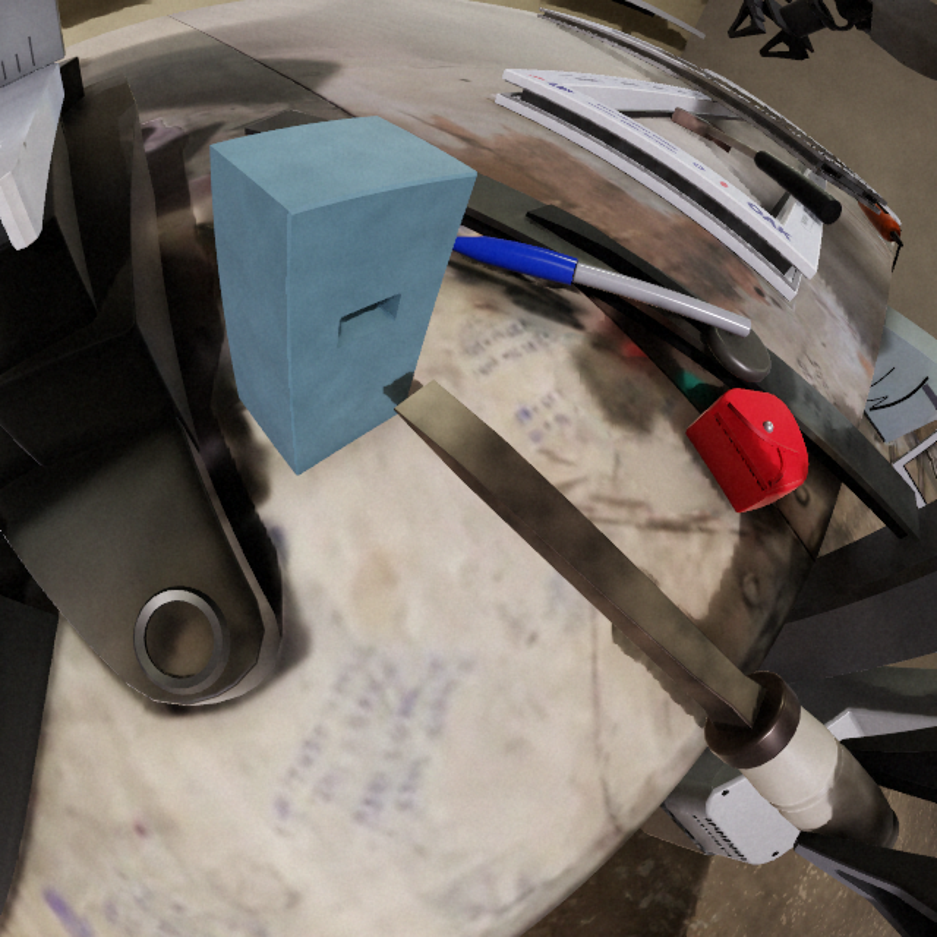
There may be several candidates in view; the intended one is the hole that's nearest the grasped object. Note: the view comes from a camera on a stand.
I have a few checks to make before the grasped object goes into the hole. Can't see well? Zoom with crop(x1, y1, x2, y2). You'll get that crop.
crop(230, 280, 590, 640)
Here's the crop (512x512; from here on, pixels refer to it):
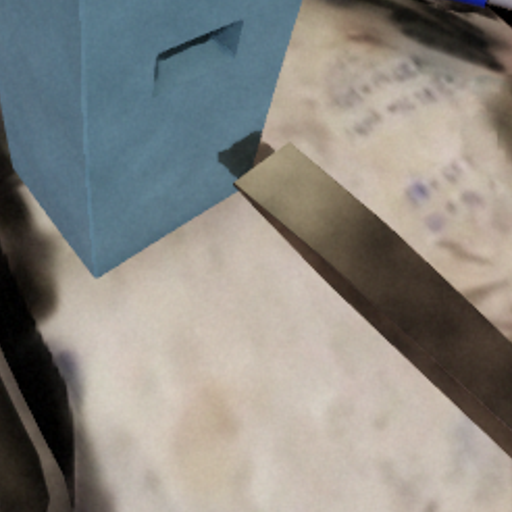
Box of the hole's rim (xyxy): [152, 18, 244, 98]
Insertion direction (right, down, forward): [-0.68, -0.71, 0.19]
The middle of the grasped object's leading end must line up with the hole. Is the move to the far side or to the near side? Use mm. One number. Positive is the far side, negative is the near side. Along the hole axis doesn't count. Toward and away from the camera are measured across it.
+0.9
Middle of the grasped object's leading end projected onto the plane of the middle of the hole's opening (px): (175, 74)
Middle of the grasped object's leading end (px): (261, 162)
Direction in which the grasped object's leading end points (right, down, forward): [-0.72, -0.69, 0.08]
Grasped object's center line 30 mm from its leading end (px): (442, 333)
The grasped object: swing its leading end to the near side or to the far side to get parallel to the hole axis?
Far side
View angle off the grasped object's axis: 74°
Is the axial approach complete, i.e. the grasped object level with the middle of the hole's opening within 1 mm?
No
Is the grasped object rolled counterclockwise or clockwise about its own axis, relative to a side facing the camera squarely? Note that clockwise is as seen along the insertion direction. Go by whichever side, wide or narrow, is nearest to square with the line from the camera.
Clockwise
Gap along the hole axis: 18.0 mm
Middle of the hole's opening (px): (198, 57)
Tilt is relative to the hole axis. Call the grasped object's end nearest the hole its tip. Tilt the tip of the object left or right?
Right
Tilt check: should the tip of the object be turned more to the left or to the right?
right
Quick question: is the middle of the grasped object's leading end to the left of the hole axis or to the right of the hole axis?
Left
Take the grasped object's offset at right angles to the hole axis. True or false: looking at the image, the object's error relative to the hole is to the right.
False
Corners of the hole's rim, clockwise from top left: (156, 54), (244, 18), (234, 59), (152, 98)
